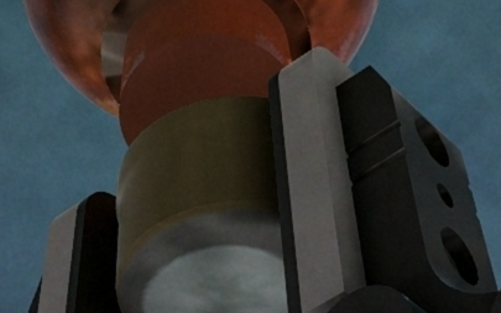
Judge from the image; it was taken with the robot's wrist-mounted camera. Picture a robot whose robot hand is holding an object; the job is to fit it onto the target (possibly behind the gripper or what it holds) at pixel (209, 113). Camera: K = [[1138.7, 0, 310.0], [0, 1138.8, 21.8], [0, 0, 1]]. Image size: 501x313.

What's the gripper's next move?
Swing the object's tail end 12° nearer to the camera, pivoting on its leading end. Shift the object 3.3 mm to the left and 1.7 mm nearer to the camera. Then push it straight on.

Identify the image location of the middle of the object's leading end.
(239, 183)

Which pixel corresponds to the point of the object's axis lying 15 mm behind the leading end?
(241, 276)

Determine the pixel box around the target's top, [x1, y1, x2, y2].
[119, 33, 299, 188]

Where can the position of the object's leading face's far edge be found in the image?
(244, 262)

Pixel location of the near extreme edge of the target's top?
(204, 33)

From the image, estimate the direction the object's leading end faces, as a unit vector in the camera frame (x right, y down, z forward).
[-0.07, -0.62, 0.78]

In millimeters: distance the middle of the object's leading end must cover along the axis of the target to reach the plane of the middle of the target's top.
15.1 mm

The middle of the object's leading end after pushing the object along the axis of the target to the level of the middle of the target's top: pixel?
(234, 122)

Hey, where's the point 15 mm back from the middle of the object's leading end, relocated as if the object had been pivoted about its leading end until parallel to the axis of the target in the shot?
(245, 257)
